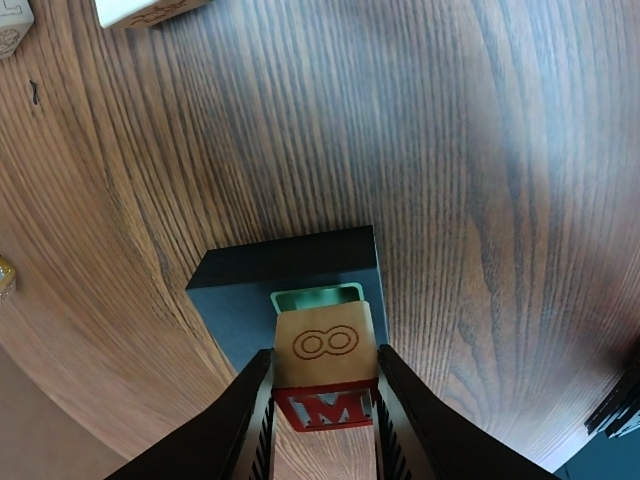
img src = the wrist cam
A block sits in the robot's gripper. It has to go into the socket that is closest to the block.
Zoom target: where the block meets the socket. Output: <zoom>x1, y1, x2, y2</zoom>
<zoom>190, 210, 460, 480</zoom>
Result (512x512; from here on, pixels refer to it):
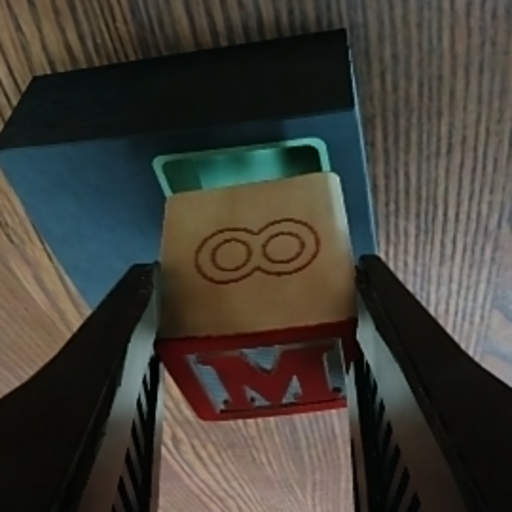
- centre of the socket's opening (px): [253, 208]
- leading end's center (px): [264, 236]
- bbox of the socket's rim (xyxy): [158, 142, 338, 260]
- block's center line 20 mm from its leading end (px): [268, 327]
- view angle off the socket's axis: 47 deg
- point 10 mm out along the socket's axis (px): [249, 244]
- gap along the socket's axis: 15 mm
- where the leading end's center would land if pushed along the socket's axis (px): [268, 180]
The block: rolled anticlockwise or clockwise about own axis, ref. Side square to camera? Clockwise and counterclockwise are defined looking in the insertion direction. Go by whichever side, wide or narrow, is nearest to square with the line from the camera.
anticlockwise
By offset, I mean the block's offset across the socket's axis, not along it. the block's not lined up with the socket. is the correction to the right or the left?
to the left
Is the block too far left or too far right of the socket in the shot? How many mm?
Right, 3 mm
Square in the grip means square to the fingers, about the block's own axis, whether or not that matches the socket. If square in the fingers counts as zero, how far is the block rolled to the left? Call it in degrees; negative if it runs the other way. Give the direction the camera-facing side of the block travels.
11
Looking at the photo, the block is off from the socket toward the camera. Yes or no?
Yes
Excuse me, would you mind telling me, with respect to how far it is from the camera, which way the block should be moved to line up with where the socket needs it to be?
Farther from the camera
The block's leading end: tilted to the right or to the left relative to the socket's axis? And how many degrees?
5 deg left
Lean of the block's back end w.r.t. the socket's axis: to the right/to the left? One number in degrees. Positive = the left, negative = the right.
-5
